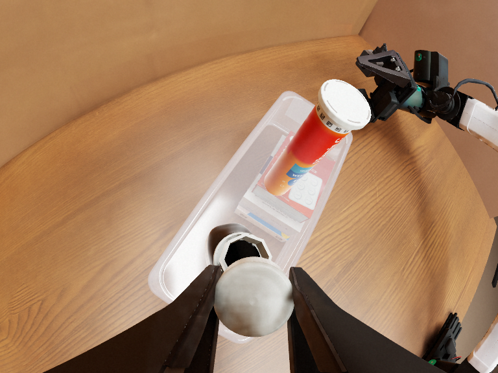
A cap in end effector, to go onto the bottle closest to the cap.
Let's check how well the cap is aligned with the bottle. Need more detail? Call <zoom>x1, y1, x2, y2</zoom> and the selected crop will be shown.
<zoom>160, 173, 360, 373</zoom>
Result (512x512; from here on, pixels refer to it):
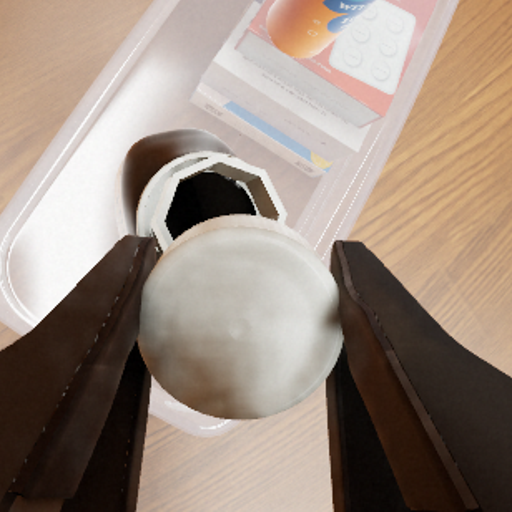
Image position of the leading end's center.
[240, 304]
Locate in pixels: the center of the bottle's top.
[222, 218]
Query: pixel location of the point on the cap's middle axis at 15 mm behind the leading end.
[240, 328]
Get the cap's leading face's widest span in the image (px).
185 px
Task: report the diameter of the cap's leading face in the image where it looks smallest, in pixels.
173 px
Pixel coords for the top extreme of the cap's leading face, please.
[240, 214]
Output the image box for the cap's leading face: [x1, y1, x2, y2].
[148, 214, 332, 388]
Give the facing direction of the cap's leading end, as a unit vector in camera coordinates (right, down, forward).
[0.02, 0.21, 0.98]
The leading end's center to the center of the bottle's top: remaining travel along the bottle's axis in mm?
Hard to tell when looking along the axis: probably 10 to 23 mm. A side view would settle it.
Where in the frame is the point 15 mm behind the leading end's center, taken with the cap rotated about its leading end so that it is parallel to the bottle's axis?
[265, 313]
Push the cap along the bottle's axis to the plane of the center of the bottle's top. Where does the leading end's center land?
[224, 297]
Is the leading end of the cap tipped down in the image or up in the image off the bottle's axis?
Up
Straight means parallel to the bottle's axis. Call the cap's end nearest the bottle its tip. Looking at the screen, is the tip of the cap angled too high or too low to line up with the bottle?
Too high
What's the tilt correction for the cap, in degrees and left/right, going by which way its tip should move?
12.9° left
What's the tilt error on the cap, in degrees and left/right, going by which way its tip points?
12.9° right
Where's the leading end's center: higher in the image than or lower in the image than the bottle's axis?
Lower
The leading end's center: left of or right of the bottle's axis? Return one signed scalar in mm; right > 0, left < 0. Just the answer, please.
0.2
